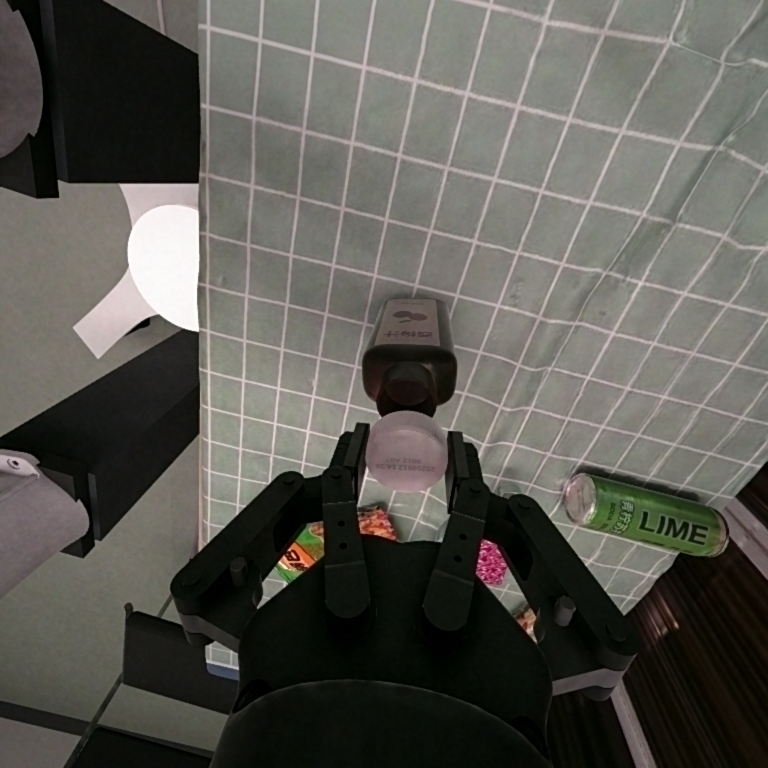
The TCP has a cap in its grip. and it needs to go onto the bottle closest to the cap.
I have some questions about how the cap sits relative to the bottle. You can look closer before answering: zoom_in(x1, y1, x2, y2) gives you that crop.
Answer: zoom_in(330, 350, 470, 490)
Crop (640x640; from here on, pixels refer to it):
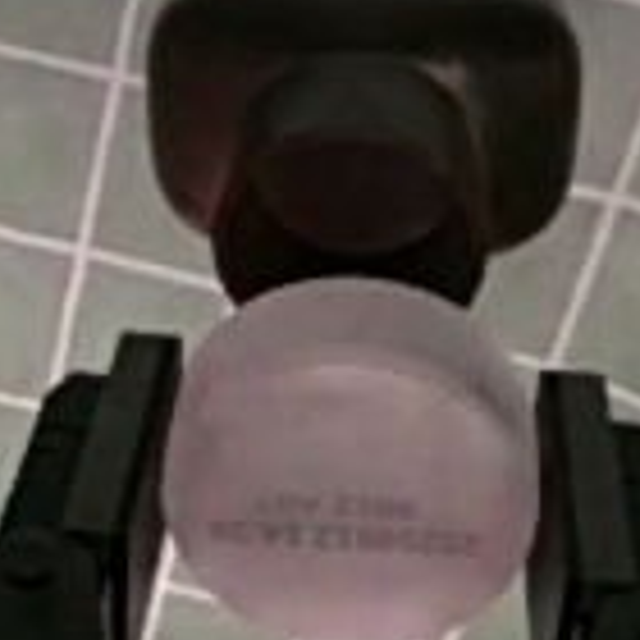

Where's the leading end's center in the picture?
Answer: (353, 428)

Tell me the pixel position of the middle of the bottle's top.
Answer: (348, 249)

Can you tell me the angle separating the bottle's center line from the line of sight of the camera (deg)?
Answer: 31.0

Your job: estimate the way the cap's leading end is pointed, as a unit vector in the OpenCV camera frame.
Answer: [0.10, -0.46, 0.88]

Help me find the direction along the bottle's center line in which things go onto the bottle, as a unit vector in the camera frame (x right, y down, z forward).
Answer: [0.10, -0.47, 0.88]

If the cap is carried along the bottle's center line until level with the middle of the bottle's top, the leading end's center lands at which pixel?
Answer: (362, 317)

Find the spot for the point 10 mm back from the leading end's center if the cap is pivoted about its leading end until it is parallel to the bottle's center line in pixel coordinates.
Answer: (349, 483)

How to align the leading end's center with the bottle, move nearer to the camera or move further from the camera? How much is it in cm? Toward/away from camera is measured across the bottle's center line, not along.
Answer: 0.99 cm nearer

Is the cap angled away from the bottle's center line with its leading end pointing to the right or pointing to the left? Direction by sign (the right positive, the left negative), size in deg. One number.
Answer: 0.0

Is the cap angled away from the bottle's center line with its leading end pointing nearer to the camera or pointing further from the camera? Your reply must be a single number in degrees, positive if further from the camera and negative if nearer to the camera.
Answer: +0.1
